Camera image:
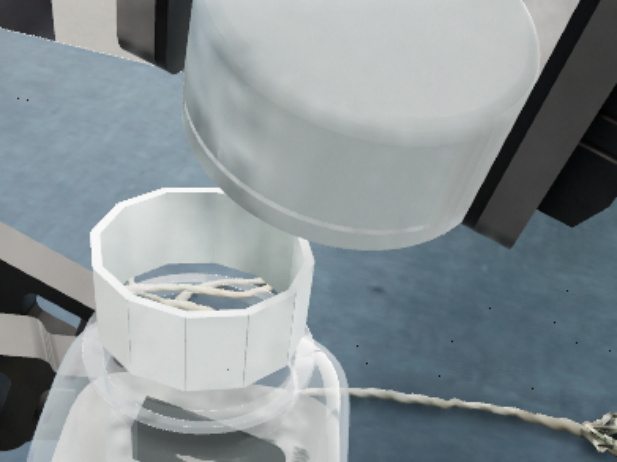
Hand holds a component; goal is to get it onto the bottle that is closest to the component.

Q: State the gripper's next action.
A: Tilt the component's rear end 5.4° left and 13.2° to the far side, pivoting on its lower end. Shift the component 18 mm left and 8 mm to the far side. Then guide it straight on.

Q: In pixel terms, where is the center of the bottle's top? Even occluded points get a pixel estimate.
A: (202, 246)

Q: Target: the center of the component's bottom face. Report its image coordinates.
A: (339, 129)

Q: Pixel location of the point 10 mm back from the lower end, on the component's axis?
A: (358, 63)

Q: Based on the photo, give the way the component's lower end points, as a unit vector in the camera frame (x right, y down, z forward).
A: [-0.21, 0.47, 0.86]

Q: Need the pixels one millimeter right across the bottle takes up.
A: 6.5

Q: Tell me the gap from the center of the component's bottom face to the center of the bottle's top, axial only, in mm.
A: 26 mm

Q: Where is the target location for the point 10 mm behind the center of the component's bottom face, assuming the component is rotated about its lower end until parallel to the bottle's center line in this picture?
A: (350, 51)

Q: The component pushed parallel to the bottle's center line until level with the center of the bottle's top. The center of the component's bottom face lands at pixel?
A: (314, 291)
